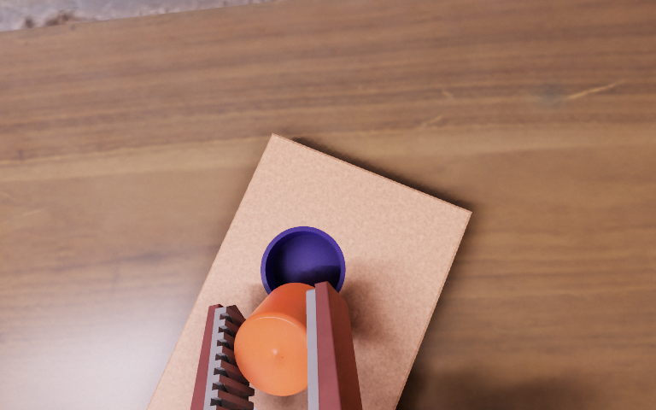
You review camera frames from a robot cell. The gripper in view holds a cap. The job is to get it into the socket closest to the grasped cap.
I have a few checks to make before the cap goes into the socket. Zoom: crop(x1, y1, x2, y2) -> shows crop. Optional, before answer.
crop(150, 120, 440, 410)
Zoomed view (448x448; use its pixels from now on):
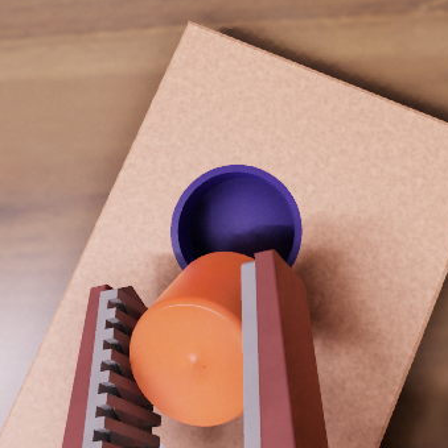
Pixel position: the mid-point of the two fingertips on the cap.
[199, 290]
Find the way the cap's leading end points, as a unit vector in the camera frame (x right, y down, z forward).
[0.22, -0.17, 0.96]
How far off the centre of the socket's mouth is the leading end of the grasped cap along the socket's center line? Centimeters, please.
Hard to tell when looking along the axis: about 0.00 to 0.90 cm. A look from the side would help.
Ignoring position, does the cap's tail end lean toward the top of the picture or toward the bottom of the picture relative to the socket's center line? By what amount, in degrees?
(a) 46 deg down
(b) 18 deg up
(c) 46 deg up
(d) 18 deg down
d
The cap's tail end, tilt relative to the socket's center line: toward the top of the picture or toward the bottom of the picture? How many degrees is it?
18 deg down
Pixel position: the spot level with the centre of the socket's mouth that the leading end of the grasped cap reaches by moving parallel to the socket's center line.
[233, 306]
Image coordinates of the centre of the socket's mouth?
[235, 230]
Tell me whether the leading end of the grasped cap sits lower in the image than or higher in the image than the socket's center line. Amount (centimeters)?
1.76 cm lower
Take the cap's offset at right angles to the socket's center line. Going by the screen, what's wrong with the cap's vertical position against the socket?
It's low
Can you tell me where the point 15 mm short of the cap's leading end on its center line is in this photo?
[208, 340]
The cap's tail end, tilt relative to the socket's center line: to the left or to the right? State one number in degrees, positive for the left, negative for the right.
9
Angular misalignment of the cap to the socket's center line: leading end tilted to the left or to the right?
right
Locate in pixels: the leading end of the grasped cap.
[230, 309]
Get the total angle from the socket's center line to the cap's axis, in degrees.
21
